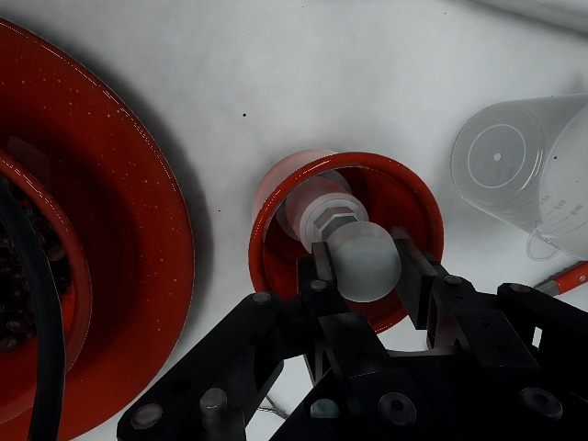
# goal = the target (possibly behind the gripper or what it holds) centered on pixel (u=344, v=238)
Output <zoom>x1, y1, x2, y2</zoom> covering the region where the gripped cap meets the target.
<zoom>290, 180, 410, 300</zoom>
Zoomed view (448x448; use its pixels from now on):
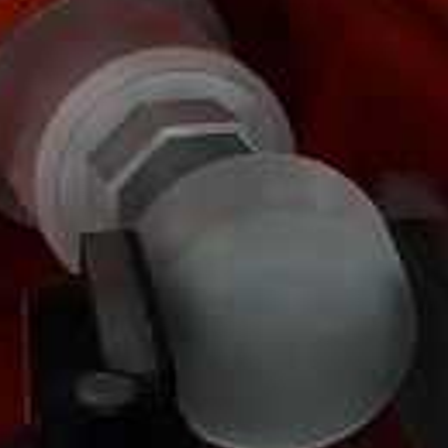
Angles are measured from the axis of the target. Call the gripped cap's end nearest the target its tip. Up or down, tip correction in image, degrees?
Down 4.2°
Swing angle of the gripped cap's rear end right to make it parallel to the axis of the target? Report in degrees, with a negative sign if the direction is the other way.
7.9
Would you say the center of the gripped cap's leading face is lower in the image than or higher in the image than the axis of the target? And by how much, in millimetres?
lower, 2.3 mm
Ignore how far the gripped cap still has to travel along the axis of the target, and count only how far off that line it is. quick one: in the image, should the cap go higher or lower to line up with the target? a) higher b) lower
a
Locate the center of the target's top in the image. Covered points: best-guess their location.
x=203, y=217
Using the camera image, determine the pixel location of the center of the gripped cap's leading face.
x=256, y=280
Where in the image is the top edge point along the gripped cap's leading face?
x=265, y=152
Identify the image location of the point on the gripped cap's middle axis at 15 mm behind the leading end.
x=282, y=341
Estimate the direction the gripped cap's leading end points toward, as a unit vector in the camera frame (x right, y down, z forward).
[-0.03, -0.35, 0.94]
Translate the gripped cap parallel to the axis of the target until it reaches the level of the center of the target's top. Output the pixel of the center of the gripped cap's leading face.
x=213, y=233
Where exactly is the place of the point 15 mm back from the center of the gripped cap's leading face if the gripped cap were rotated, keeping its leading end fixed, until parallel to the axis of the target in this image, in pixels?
x=302, y=331
